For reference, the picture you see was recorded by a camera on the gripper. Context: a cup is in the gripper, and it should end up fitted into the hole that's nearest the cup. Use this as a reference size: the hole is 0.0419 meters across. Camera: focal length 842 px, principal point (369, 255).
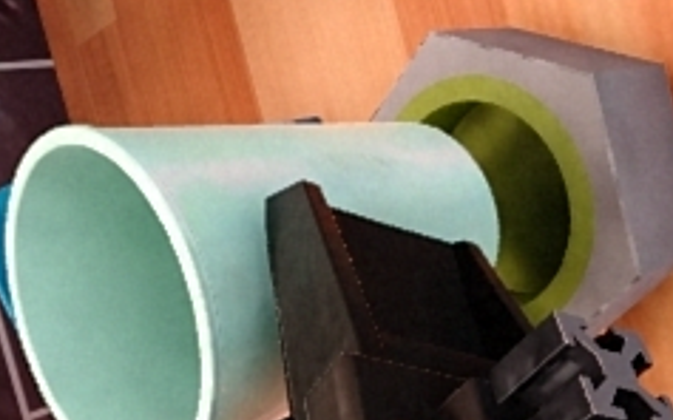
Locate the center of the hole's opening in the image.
(473, 209)
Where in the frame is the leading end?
(417, 223)
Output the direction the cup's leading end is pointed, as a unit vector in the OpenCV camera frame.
[0.67, -0.20, 0.72]
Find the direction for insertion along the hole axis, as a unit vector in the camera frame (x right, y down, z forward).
[0.67, -0.22, 0.71]
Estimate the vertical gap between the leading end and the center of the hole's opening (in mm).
14.2
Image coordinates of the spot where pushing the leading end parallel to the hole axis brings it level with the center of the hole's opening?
(463, 209)
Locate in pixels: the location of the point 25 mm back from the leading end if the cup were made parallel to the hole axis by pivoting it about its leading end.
(320, 252)
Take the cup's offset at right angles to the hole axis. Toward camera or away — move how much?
2.4 mm toward the camera.
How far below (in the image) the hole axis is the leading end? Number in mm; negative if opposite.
-0.6
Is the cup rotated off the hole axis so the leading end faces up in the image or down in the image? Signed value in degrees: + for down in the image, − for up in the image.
1
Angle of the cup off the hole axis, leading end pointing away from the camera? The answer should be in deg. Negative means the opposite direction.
1
